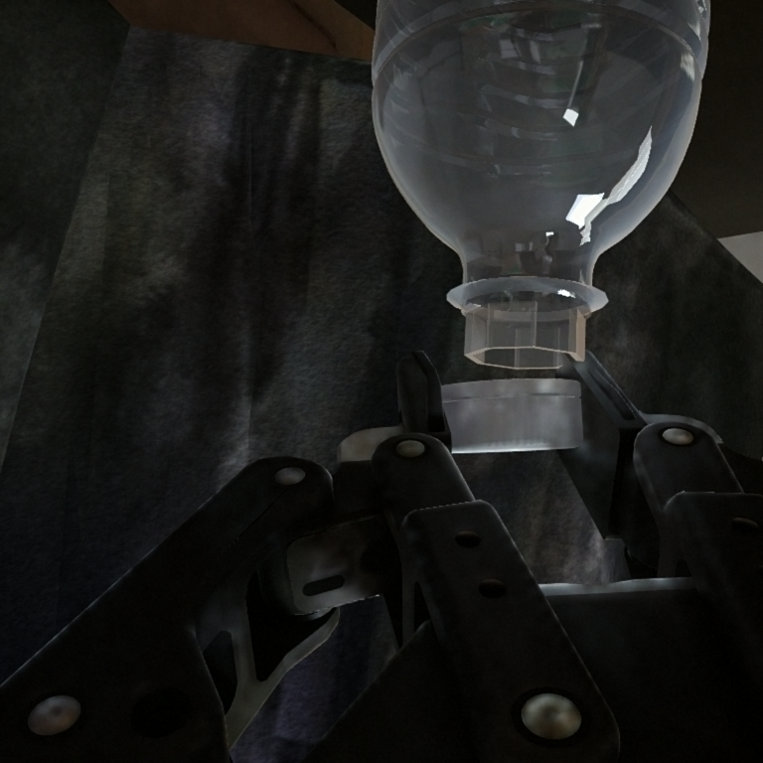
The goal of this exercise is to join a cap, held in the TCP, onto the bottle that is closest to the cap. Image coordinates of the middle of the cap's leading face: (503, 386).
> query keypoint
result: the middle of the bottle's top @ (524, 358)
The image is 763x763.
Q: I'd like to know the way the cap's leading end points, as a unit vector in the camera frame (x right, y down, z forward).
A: [-0.04, -0.99, 0.10]

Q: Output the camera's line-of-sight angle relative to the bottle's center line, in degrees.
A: 79 degrees

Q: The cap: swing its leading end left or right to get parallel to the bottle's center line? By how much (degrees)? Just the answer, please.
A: Right, 5 degrees

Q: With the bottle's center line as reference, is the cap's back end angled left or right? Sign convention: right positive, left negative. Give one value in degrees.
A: 5

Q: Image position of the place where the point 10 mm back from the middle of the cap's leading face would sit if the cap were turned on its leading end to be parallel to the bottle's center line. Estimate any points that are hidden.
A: (501, 438)

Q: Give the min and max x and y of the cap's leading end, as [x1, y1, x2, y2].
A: [428, 378, 580, 393]

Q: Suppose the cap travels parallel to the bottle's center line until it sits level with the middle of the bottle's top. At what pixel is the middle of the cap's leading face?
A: (504, 354)

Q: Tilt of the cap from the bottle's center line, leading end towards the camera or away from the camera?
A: Towards

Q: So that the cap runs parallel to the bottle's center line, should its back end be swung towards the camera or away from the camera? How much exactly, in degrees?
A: Towards, 4 degrees

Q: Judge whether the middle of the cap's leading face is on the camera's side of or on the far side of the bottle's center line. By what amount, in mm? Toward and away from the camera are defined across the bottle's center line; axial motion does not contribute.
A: Camera's side, 3.1 mm

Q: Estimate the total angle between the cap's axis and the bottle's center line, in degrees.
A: 7 degrees
